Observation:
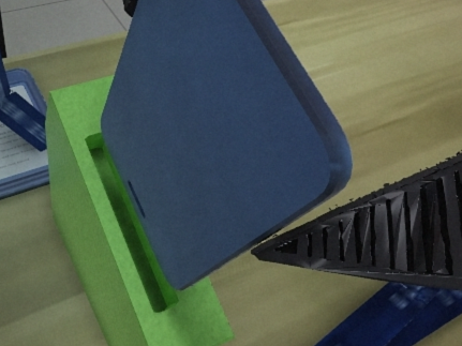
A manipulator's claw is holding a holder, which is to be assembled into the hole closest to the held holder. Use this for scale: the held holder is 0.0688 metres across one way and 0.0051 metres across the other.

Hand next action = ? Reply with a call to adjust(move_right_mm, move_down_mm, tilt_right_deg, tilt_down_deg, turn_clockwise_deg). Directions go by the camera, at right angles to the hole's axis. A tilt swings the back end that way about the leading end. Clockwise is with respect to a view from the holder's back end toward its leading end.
adjust(-0.2, 0.2, 0, 1, 1)
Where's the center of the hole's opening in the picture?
(129, 215)
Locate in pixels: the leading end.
(138, 203)
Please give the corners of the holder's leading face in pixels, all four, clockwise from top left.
(100, 135), (112, 131), (179, 279), (166, 284)
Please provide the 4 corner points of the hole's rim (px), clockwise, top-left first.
(83, 137), (107, 130), (180, 303), (154, 314)
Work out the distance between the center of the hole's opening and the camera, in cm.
21.0 cm
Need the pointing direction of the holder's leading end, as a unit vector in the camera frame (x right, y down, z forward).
[-0.21, 0.47, 0.86]
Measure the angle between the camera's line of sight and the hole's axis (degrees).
20°
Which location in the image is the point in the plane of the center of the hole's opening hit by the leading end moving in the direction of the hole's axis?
(129, 215)
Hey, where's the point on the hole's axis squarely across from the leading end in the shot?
(137, 204)
